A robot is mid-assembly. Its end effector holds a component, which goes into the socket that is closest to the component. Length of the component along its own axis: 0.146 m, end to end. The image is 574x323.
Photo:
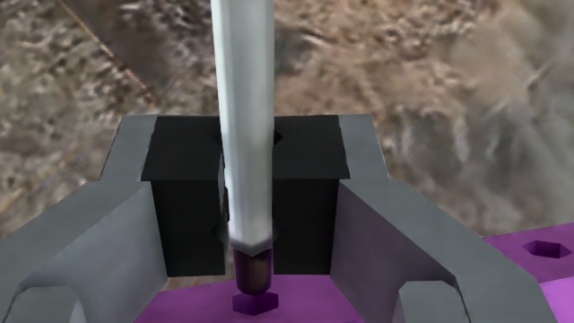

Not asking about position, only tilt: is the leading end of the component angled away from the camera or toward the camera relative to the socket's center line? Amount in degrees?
away, 27.3°
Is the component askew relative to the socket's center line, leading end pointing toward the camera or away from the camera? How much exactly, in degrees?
away, 27.3°
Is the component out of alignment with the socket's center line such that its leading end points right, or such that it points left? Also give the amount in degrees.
left, 0.8°
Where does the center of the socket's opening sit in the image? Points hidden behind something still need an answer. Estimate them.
[254, 302]
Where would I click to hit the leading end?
[254, 283]
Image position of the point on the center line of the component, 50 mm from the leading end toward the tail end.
[244, 39]
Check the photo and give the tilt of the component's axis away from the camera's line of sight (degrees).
36.5°
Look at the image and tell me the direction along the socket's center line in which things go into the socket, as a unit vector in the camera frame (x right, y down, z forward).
[0.04, 0.97, 0.24]
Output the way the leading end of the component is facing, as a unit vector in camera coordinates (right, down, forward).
[-0.02, 0.76, 0.66]
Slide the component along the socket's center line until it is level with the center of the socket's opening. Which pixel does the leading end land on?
[255, 301]
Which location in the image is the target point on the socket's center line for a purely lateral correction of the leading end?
[253, 284]
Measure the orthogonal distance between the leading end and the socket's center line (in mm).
0 mm
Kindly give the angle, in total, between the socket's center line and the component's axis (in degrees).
27.3°
